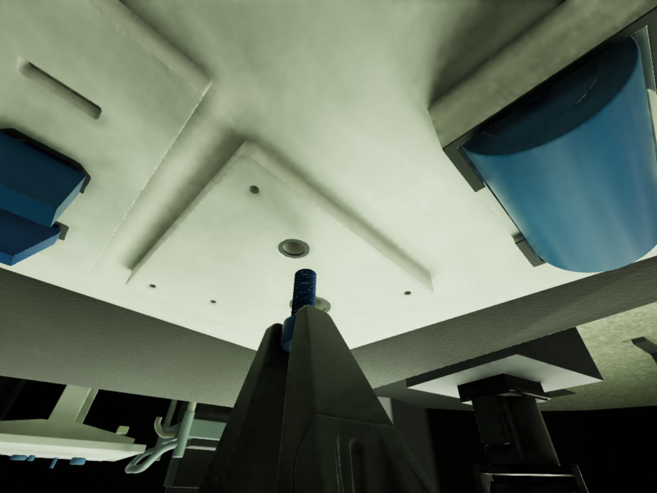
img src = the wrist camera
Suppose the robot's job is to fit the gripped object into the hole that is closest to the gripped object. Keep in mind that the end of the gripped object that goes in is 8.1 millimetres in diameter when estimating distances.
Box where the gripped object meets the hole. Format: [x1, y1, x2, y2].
[260, 230, 360, 330]
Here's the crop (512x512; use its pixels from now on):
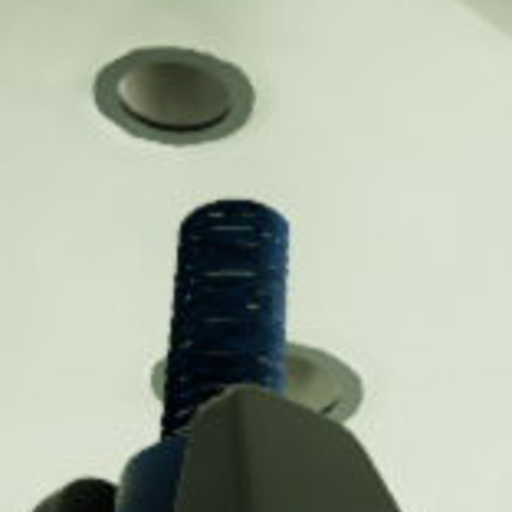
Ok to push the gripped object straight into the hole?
Not yet. Swing the gripped object's tail end 2.9° away from the camera, pivoting on its leading end. Move the gripped object 5.7 mm left and 2.0 mm away from the camera. Then guide it straight in.
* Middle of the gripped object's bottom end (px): (234, 228)
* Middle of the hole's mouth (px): (174, 98)
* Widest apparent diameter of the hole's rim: 114 px
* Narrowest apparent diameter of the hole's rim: 70 px
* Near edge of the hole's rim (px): (177, 62)
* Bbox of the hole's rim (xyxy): [117, 61, 231, 132]
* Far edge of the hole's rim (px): (171, 132)
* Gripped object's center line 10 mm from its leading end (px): (227, 345)
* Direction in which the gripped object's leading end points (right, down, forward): [0.00, -0.75, 0.66]
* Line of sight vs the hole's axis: 52.2°
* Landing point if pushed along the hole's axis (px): (247, 91)
